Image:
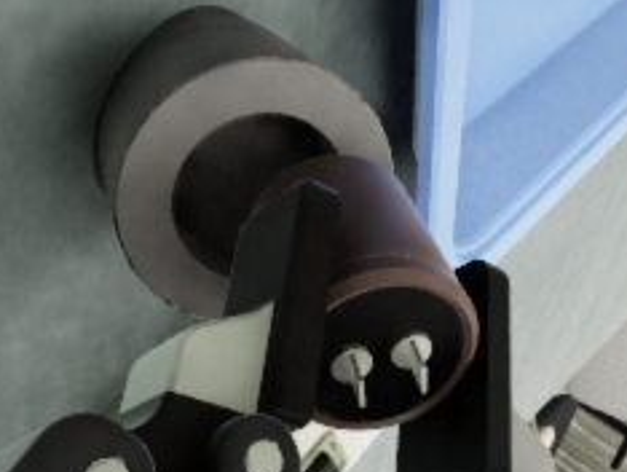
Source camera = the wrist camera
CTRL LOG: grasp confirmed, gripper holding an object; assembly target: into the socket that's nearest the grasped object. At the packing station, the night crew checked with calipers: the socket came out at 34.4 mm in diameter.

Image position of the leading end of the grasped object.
(329, 226)
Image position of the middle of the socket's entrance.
(262, 199)
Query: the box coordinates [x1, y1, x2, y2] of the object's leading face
[245, 152, 409, 294]
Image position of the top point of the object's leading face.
(330, 152)
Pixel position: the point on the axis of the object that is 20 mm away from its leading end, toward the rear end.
(353, 287)
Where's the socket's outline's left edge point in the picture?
(171, 212)
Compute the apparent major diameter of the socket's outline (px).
180 px
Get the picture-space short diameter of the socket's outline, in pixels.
160 px
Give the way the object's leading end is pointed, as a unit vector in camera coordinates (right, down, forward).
[-0.25, -0.49, 0.83]
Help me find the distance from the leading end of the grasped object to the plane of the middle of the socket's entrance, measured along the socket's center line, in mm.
3.5 mm
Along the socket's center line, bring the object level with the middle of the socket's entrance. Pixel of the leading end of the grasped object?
(323, 219)
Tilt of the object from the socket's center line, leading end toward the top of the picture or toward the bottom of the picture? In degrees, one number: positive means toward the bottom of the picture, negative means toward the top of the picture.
-8
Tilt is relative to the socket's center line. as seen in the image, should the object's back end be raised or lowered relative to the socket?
it should be raised.
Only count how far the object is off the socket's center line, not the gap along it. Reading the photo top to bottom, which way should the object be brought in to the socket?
Toward the top
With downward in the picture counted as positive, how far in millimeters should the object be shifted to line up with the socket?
-6.3 mm
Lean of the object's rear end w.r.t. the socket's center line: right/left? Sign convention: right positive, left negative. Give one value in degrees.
-7
